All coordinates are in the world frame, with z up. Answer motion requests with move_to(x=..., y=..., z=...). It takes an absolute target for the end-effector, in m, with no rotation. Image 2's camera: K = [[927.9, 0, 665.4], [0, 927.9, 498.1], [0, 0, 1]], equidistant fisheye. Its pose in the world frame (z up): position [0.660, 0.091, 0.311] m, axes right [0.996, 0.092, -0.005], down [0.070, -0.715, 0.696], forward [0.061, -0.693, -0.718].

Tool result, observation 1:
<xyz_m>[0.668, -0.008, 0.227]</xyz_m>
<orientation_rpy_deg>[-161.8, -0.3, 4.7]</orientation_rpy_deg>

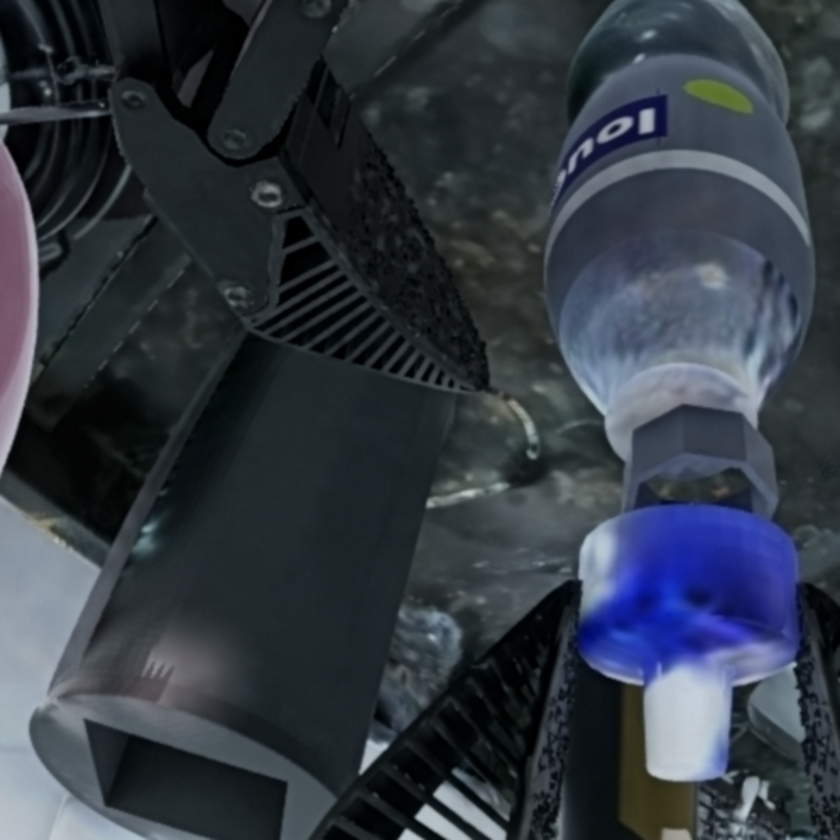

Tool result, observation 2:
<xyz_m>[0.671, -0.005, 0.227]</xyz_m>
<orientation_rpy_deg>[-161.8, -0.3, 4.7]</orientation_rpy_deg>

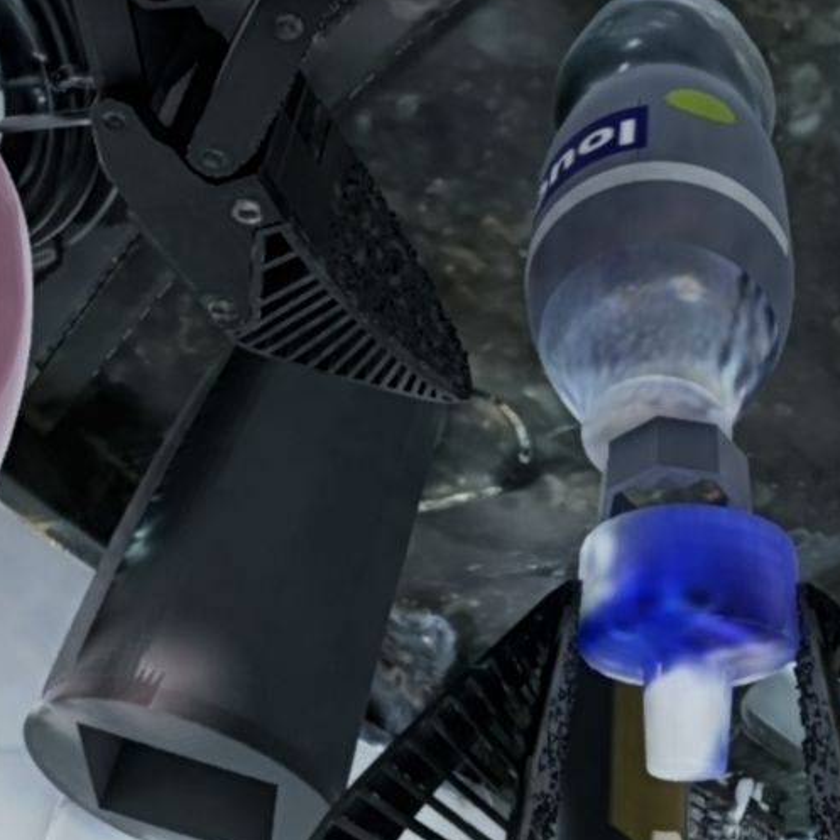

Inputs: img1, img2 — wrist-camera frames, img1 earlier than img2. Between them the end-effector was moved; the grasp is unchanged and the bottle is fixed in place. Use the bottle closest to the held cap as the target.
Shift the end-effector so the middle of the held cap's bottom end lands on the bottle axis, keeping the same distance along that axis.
move_to(x=0.670, y=-0.013, z=0.227)
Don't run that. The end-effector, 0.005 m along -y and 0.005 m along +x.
move_to(x=0.676, y=-0.010, z=0.227)
